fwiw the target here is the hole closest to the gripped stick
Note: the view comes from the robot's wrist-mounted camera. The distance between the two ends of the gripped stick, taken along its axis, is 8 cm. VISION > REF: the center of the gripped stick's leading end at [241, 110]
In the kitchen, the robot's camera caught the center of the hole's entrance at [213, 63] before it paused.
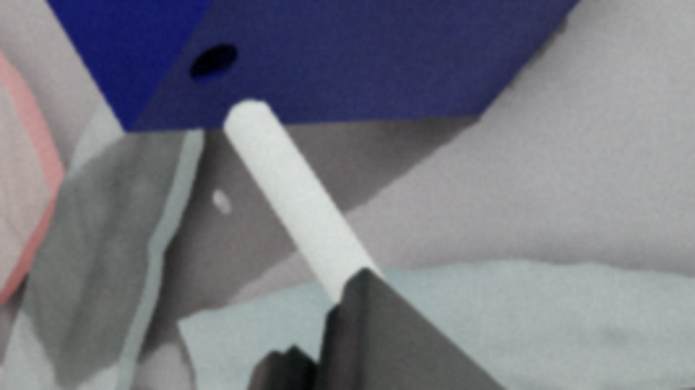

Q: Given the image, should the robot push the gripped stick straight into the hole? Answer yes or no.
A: No. Shift the gripped stick 2 mm toward the camera. Then guide it straight in.
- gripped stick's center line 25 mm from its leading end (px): [333, 250]
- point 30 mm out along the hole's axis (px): [323, 227]
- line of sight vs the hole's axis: 58°
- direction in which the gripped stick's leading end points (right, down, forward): [-0.51, -0.72, 0.47]
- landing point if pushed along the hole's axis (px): [215, 72]
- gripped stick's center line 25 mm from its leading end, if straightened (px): [334, 250]
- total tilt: 1°
